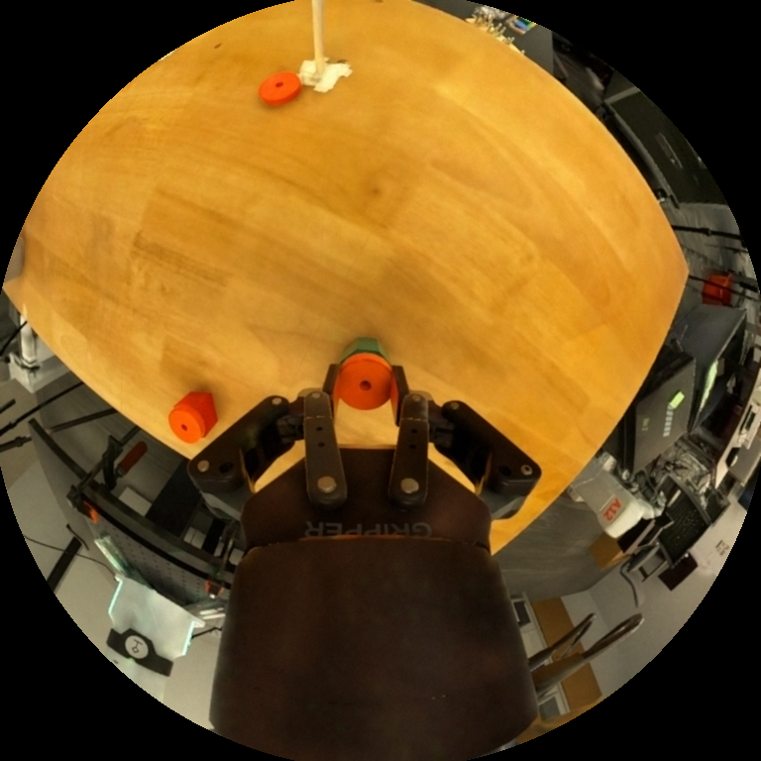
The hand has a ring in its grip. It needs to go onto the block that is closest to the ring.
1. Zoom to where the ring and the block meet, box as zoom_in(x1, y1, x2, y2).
zoom_in(300, 310, 420, 430)
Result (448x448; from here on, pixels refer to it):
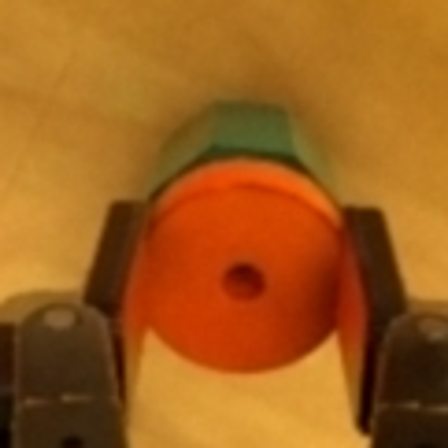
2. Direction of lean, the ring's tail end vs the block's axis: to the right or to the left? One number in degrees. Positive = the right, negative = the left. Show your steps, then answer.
Leading end at (244, 257)
10 mm back along its center line: (243, 285)
If it were straight, that would be at (244, 280)
The difference has a component of 0.8 px to the left
At about 6.01 px/mm, that's 0.8 / 6.01 = 0.1 mm
Its tail end leans asin(0.1 / 10) = 1° that way, so its leading end points to the right
Answer: -1
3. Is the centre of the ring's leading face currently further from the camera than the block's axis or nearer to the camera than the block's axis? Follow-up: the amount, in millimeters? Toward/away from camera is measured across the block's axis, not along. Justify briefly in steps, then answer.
Leading end at (244, 257), block at (243, 244)
Gap along the axis ≈ 12.6 mm
Pushed straight on, it lands at (243, 231)
Its miss has a component of 12.5 px nearer to the camera
Scale that way ≈ 4.97 px/mm
Offset = 12.5 / 4.97 = 2.5 mm
Answer: nearer, 2.5 mm
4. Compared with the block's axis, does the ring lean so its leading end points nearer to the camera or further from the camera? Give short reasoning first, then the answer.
Leading end at (244, 257)
10 mm back along its center line: (243, 285)
If it were straight, that would be at (244, 280)
The difference has a component of 5.1 px further from the camera
At about 5.5 px/mm, that's 5.1 / 5.5 = 0.9 mm
Its tail end leans asin(0.9 / 10) = 5° that way, so its leading end points nearer to the camera
Answer: nearer
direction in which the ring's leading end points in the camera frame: [-0.04, -0.47, 0.88]
